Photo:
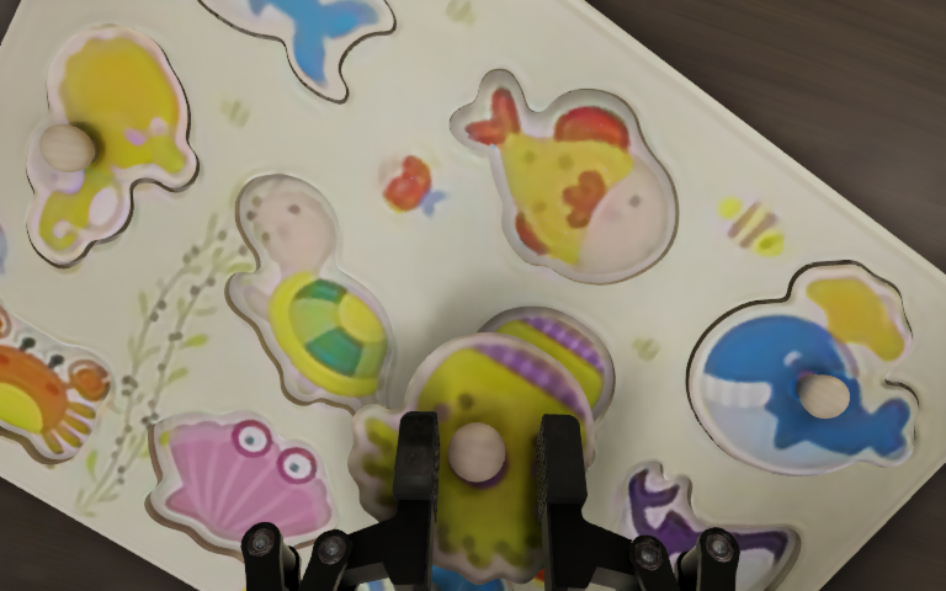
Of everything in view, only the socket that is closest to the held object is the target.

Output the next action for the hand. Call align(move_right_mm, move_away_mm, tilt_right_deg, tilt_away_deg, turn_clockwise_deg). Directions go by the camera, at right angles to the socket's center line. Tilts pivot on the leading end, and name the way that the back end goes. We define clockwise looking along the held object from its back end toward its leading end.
align(13.7, 3.9, -2, 21, 0)
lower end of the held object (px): x=475, y=458
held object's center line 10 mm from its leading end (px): x=475, y=464
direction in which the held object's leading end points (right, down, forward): [0.00, 0.13, 0.99]
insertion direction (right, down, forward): [0.02, -0.23, 0.97]
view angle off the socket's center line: 24°
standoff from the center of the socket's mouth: 40.2 mm
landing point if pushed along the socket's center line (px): x=476, y=393
